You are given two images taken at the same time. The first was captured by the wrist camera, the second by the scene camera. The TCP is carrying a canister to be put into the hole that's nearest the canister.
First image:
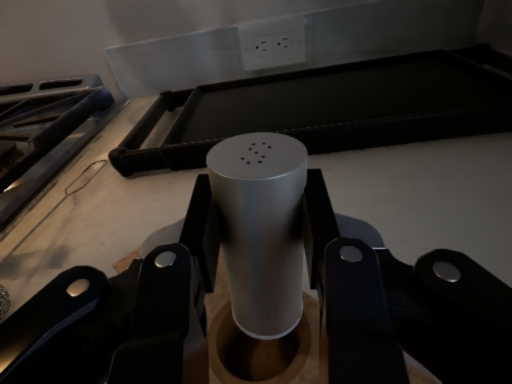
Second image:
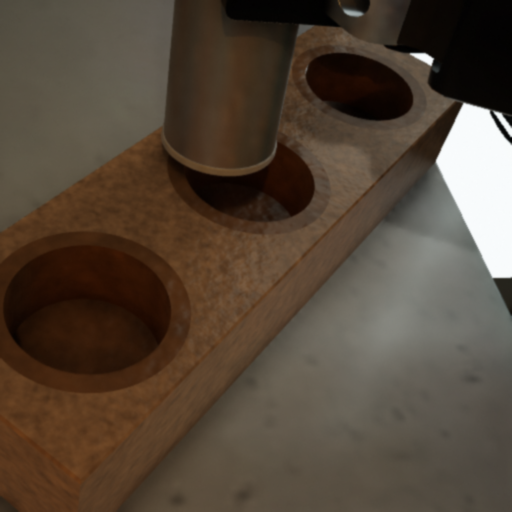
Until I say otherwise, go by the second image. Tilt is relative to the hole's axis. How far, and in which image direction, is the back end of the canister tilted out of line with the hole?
3° to the left
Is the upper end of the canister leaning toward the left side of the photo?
Yes
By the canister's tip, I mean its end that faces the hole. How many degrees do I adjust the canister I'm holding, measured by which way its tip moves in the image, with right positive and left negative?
-3°
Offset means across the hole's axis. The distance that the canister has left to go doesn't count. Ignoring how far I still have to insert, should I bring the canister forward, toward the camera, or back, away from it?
I should bring it forward.
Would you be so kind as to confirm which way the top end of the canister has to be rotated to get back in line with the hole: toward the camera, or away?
Toward
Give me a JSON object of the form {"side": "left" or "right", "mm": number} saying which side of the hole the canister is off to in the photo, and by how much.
{"side": "left", "mm": 11.0}
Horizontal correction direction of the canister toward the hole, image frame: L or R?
R
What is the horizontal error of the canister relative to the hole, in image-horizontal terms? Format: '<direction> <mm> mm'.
left 11.0 mm
